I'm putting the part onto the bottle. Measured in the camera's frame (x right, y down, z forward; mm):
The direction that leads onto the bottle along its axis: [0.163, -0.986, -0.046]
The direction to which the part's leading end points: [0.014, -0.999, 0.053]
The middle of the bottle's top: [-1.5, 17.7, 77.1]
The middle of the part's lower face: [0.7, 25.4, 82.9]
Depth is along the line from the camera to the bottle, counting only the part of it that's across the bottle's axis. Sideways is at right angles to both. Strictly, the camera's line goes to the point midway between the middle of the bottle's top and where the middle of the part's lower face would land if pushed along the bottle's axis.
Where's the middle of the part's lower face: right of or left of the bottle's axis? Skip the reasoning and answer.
right

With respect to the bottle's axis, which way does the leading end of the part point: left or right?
left

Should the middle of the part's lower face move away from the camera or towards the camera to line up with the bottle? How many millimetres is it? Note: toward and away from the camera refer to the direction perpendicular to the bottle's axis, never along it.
towards, 6 mm

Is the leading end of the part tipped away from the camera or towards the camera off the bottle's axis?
away
